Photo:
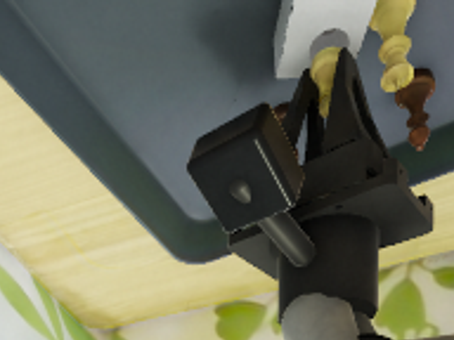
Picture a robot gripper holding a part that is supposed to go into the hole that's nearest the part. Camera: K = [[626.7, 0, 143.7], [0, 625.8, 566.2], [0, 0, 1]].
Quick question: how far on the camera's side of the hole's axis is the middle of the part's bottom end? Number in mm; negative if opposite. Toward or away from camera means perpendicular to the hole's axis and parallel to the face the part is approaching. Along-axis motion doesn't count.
0.4
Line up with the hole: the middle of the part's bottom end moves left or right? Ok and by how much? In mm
right, 0.2 mm
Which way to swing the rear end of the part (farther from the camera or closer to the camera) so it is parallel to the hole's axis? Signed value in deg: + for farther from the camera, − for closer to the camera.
-2
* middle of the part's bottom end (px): (329, 62)
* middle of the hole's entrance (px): (329, 47)
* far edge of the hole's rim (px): (330, 64)
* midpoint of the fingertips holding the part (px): (329, 64)
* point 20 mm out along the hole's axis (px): (331, 77)
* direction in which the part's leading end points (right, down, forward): [0.05, -1.00, 0.06]
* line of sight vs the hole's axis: 45°
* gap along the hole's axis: 10.0 mm
